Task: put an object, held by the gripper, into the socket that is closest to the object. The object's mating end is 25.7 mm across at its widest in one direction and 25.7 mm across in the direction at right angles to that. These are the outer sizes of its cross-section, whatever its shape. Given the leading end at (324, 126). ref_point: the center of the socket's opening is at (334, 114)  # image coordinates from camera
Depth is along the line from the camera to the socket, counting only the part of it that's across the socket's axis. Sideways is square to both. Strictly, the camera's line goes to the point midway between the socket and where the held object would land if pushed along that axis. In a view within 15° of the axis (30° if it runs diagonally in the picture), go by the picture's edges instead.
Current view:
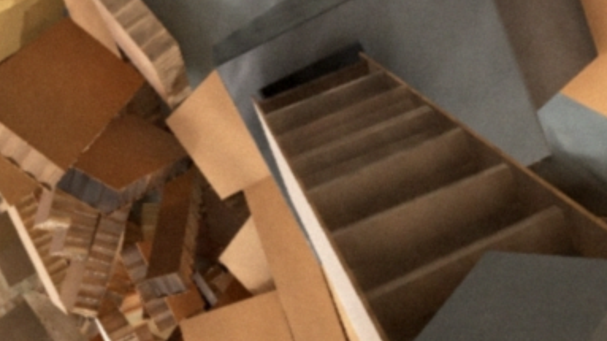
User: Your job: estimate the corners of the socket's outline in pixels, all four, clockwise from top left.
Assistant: (257, 90), (364, 37), (409, 137), (306, 186)

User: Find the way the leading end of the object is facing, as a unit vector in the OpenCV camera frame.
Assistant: [-0.16, -0.29, 0.94]

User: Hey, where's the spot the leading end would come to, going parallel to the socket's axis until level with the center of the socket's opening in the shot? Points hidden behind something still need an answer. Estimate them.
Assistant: (321, 119)

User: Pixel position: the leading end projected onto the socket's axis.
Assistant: (338, 120)

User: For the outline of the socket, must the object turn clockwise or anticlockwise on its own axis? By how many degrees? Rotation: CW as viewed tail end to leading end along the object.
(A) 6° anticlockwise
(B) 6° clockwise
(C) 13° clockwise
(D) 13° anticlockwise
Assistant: A

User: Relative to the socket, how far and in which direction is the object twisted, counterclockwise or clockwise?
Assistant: It's twisted 6° clockwise.

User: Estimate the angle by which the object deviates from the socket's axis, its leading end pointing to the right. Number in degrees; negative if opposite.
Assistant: -4

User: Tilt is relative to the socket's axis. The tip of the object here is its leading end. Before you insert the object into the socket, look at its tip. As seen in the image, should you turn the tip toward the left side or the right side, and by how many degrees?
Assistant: The right side, 4 degrees
